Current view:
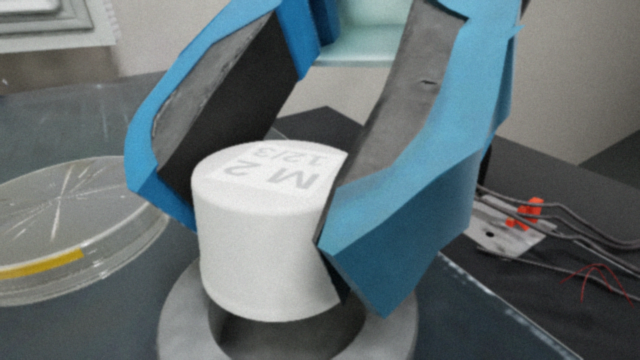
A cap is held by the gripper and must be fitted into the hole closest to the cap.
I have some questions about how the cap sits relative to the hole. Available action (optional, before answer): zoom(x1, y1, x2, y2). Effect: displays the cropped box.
zoom(160, 70, 450, 360)
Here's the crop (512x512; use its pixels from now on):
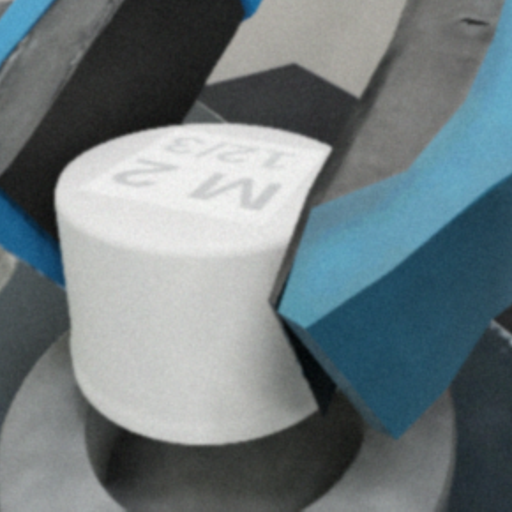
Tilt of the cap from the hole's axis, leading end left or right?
Left
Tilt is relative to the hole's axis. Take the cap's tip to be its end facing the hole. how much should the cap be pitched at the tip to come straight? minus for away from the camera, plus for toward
-5°
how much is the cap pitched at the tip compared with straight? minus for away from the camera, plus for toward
+5°
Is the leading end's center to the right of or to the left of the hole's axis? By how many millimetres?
0.6 mm left
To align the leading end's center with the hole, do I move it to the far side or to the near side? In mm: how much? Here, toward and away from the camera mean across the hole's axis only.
3.1 mm to the near side
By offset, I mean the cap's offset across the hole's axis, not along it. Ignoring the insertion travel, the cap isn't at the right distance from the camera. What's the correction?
Bring it closer to the camera.
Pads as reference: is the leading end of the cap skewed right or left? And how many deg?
1° left
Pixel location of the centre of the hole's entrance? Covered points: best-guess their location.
(228, 393)
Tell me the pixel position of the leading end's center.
(216, 333)
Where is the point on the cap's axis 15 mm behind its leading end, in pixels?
(214, 247)
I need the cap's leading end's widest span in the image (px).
281
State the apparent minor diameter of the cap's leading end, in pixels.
184
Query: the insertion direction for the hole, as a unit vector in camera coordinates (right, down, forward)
[0.04, 0.86, 0.52]
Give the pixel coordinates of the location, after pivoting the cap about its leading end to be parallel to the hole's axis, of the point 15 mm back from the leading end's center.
(205, 253)
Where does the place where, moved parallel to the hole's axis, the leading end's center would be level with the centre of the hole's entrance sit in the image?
(223, 379)
